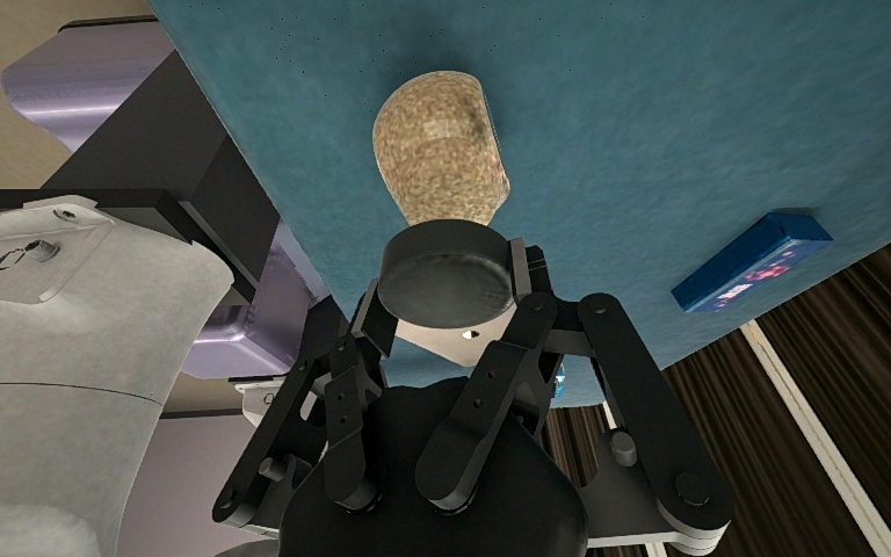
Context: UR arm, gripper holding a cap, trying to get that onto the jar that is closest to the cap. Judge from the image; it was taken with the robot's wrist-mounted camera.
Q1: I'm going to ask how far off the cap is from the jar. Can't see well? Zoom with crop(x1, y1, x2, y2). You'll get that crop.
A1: crop(320, 110, 530, 320)
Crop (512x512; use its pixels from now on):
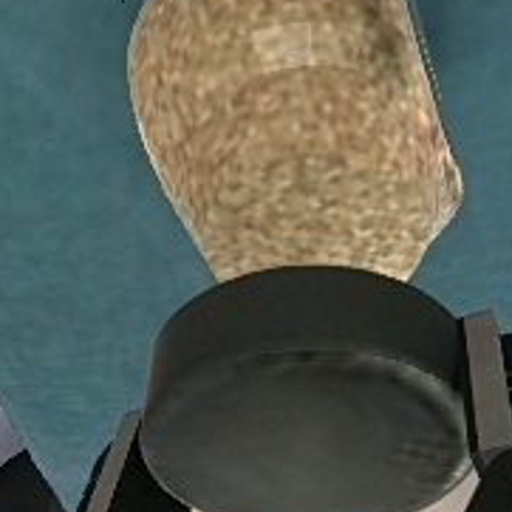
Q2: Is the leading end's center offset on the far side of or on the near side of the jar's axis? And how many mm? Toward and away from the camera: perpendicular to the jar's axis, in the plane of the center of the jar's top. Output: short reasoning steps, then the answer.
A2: Leading end at x=311, y=380, jar at x=315, y=245
Gap along the axis ≈ 43.3 mm
Pushed straight on, it lands at x=302, y=231
Its miss has a component of 14.3 px to the near side
Scale that way ≈ 3.08 px/mm
Offset = 14.3 / 3.08 = 4.6 mm
Final answer: near side, 4.6 mm
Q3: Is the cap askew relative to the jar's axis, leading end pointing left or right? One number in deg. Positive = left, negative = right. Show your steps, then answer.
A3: Leading end at x=311, y=380
10 mm back along its center line: x=311, y=420
If it were straight, that would be at x=313, y=421
The difference has a component of 1.6 px left
At about 5.05 px/mm, that's 1.6 / 5.05 = 0.3 mm
Its rear end leans asin(0.3 / 10) = 2° that way, so its leading end points right
Final answer: -2
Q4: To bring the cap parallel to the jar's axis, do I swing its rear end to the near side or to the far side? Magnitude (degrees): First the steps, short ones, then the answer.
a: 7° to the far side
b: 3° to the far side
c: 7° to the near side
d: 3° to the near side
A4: If it were straight, the cap would be seen about 55° from end-on
It's seen about 52° from end-on
Its rear end leans 55 - 52 = 3° to the near side, so its leading end points to the far side
Final answer: b
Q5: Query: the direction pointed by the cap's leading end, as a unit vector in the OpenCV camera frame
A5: [-0.01, -0.81, 0.58]
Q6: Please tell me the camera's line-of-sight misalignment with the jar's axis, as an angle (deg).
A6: 45°
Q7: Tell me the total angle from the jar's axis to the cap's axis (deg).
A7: 3°
